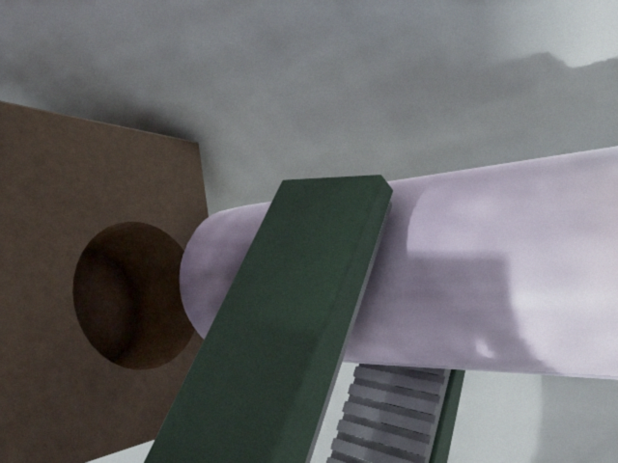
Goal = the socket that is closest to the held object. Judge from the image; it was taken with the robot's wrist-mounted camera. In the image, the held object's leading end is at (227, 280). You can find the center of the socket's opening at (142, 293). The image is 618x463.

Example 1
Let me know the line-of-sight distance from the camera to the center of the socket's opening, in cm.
15.2 cm

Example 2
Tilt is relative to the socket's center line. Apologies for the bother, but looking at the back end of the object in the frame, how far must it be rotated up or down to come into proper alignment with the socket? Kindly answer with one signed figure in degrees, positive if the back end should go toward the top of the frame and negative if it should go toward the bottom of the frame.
+8.0°

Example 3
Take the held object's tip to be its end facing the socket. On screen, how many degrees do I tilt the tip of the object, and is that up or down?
8.0°, down

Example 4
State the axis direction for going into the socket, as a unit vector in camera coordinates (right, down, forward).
[-0.79, 0.22, 0.58]

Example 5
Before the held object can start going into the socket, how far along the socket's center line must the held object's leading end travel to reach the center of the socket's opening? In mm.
19 mm

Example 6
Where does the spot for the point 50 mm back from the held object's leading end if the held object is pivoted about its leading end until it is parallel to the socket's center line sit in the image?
(395, 239)

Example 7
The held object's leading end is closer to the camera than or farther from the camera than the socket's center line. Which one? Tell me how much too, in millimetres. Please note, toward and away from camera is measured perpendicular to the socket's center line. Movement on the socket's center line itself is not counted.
Farther, 12 mm

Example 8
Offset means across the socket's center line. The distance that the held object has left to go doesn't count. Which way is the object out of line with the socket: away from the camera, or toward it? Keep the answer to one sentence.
It is out of line away from the camera.

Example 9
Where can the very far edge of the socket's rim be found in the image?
(197, 280)

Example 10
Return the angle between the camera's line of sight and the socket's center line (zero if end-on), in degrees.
37.1 degrees

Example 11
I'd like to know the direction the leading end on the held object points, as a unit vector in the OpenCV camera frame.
[-0.81, 0.08, 0.58]

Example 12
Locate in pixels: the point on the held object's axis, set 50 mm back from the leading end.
(400, 272)

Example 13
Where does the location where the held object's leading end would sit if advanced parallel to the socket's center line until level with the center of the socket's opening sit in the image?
(180, 291)
